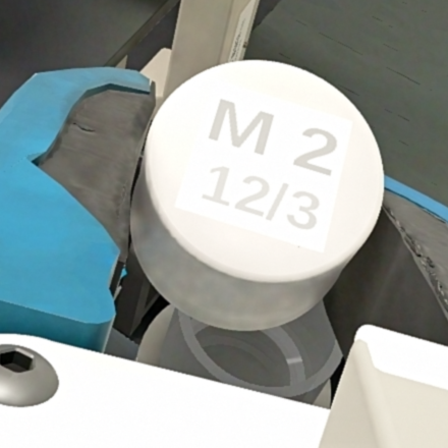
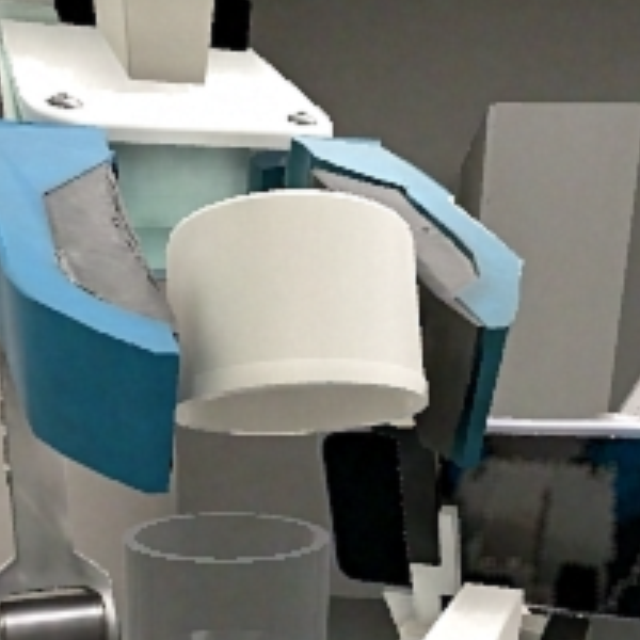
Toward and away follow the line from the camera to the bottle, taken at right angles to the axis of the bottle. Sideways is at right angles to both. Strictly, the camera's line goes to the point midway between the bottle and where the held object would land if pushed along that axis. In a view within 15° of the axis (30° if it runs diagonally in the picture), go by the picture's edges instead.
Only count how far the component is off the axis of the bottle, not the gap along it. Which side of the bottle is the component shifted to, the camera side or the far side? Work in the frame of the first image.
The far side, 3 mm.

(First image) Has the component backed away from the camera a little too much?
Yes

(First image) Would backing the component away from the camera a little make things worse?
Yes

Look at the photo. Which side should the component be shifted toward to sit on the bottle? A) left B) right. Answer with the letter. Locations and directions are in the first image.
B

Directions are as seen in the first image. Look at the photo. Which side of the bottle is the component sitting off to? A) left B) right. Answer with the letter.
A

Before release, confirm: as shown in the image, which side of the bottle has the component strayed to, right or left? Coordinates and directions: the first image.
Left

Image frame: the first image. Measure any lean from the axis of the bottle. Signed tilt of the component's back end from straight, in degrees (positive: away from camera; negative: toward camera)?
-15.8°

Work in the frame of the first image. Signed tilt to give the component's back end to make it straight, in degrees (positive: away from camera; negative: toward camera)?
+15.8°
